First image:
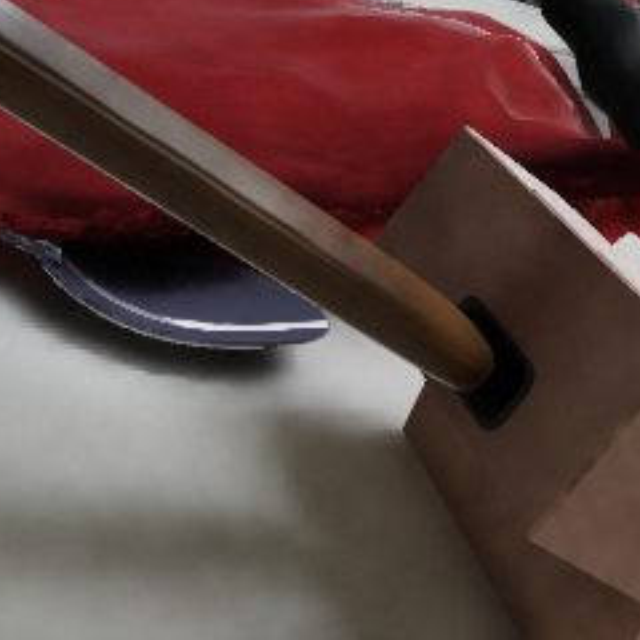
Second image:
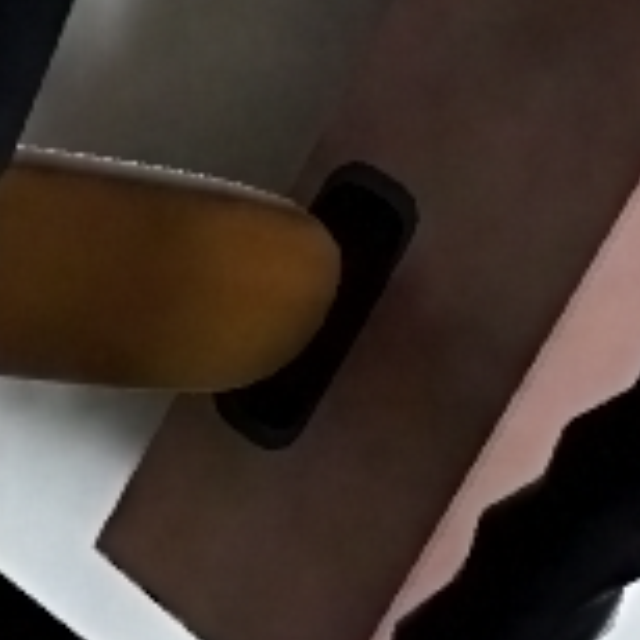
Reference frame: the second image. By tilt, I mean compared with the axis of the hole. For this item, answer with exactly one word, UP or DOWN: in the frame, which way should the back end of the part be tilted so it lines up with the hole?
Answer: UP
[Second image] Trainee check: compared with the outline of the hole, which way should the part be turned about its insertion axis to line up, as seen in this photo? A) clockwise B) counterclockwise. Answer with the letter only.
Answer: B
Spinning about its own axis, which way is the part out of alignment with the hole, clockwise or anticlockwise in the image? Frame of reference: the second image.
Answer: It's out clockwise.
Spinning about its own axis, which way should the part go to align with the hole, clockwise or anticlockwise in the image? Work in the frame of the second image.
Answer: It should go anticlockwise.
